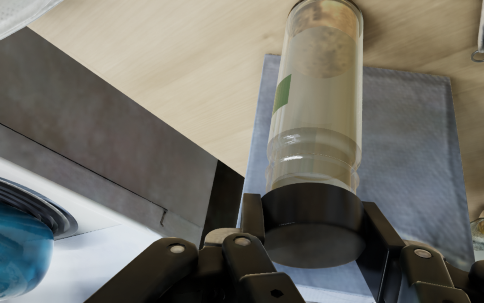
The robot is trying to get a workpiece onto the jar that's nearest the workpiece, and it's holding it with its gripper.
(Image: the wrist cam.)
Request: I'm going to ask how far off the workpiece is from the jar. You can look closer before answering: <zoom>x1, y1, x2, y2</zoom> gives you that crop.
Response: <zoom>220, 110, 410, 300</zoom>
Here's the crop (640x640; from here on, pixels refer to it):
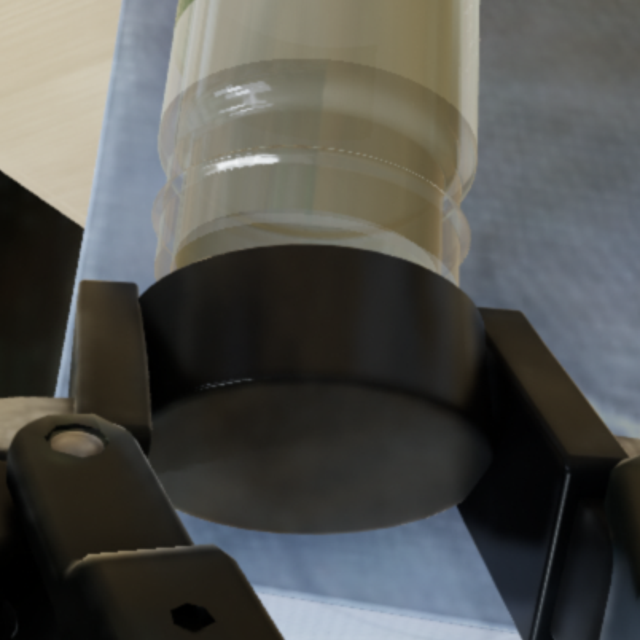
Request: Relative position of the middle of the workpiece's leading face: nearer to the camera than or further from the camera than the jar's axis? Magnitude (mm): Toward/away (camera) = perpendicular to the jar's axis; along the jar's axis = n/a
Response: 2.0 mm nearer
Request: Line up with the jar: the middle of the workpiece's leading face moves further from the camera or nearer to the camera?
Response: Further
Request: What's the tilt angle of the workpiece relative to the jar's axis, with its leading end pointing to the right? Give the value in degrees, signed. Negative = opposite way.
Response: -5
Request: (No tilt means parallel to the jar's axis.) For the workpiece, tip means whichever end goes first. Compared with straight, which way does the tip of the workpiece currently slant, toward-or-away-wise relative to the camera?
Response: Away from the camera
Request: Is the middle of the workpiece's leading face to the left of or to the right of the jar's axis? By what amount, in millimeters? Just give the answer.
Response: 0.2 mm right
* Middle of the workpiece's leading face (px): (300, 339)
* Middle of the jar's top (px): (302, 288)
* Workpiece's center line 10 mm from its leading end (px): (303, 417)
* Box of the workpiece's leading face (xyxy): [124, 241, 483, 419]
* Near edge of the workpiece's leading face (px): (306, 241)
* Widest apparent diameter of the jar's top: 305 px
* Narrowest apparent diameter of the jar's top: 135 px
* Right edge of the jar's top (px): (458, 303)
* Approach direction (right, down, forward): [0.16, -0.84, 0.52]
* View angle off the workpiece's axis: 61°
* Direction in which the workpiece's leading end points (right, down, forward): [0.07, -0.79, 0.60]
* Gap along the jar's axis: 7.6 mm
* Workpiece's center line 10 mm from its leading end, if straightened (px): (294, 420)
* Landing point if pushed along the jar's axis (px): (305, 281)
